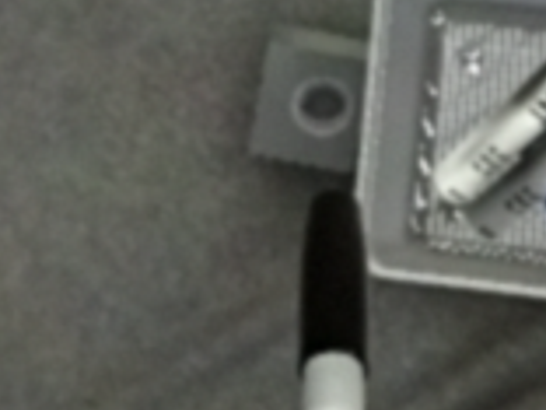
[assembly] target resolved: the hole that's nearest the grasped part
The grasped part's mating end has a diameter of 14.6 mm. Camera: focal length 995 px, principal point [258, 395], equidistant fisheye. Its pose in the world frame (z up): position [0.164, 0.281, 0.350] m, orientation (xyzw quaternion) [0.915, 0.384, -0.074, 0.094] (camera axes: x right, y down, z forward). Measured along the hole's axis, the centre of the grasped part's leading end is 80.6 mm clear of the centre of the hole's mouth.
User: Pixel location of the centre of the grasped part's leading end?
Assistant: [334, 207]

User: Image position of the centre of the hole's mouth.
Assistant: [322, 106]

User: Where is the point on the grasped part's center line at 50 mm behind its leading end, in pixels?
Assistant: [333, 365]

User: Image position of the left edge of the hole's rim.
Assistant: [297, 106]

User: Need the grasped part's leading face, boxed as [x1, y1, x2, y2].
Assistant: [307, 185, 361, 228]

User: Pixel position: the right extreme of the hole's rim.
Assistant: [348, 106]

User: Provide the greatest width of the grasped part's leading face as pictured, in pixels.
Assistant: 55 px

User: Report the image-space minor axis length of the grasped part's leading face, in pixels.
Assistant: 42 px

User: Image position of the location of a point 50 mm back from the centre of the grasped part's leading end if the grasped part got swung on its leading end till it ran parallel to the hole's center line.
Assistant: [336, 302]

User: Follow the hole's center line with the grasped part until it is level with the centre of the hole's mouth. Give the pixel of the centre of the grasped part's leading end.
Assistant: [332, 113]

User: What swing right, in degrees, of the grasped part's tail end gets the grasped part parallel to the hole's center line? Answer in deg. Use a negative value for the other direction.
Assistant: 1

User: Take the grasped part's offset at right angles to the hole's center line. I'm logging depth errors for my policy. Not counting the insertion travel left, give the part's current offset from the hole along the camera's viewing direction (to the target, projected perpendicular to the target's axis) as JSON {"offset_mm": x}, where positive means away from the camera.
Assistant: {"offset_mm": 2.3}

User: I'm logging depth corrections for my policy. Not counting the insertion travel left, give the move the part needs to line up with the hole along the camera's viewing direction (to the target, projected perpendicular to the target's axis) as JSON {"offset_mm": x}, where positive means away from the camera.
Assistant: {"offset_mm": -2.3}

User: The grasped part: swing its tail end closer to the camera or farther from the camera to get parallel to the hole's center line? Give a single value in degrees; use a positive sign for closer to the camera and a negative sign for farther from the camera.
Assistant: 18

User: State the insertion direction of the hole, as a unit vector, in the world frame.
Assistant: [-0.39, 0.22, -0.89]

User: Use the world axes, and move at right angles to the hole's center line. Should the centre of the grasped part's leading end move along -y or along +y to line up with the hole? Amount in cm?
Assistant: -y, 0.05 cm

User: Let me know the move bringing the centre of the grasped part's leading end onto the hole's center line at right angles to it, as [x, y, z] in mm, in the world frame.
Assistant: [-3.4, -0.5, 1.4]
